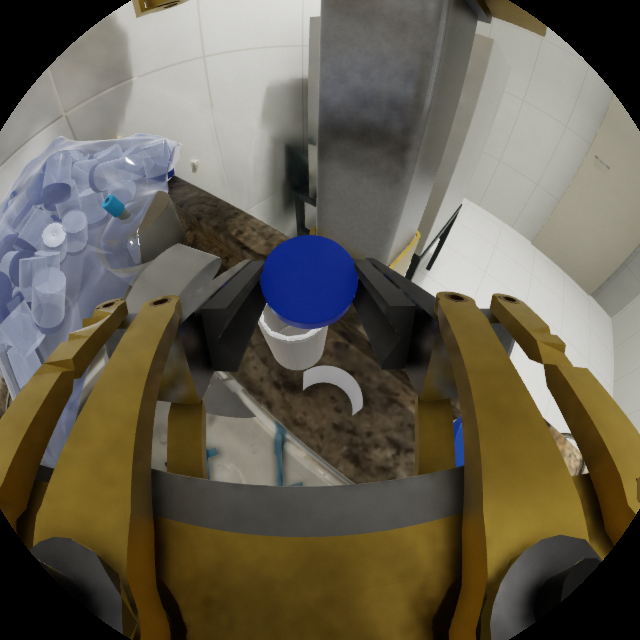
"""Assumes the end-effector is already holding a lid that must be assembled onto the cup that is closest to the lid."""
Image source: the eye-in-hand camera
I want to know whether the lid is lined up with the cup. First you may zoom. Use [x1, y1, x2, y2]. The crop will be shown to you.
[230, 210, 430, 410]
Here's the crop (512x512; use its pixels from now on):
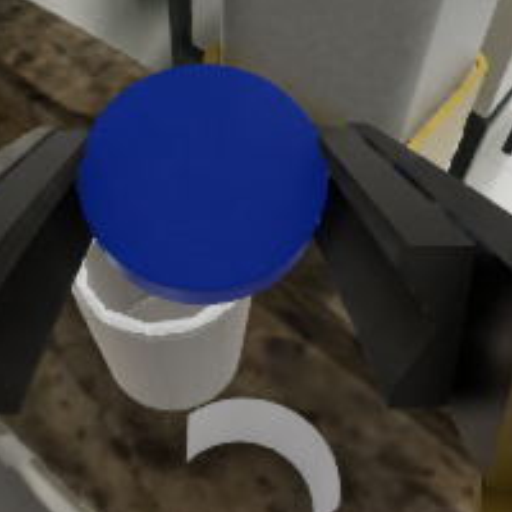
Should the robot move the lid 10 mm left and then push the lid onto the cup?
Not yet. Tilt the lid's tail end 15° to the far side, pivoting on its bottom. Then make that move, and slide it straight on.
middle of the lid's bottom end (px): [203, 189]
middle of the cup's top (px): [160, 249]
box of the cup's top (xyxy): [74, 180, 248, 328]
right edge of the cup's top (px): [249, 242]
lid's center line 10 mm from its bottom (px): [202, 168]
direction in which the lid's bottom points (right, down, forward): [-0.03, 0.26, 0.97]
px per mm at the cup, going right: 4.5
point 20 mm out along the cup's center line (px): [153, 193]
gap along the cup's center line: 22 mm
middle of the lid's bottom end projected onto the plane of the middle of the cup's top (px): [204, 251]
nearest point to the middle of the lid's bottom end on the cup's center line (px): [153, 187]
